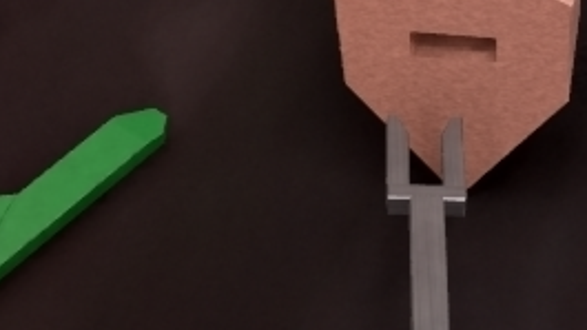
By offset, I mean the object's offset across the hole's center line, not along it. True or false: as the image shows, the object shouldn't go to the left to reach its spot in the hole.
True
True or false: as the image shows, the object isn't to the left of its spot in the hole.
False
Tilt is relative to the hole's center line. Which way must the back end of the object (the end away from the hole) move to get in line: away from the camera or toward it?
Away from the camera
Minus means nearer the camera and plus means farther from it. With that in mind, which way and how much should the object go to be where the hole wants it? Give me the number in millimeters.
-9.1 mm
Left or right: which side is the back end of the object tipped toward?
Right
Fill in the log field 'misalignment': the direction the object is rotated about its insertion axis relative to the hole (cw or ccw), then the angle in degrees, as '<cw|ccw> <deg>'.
cw 5.5
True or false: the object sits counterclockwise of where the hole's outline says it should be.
False.
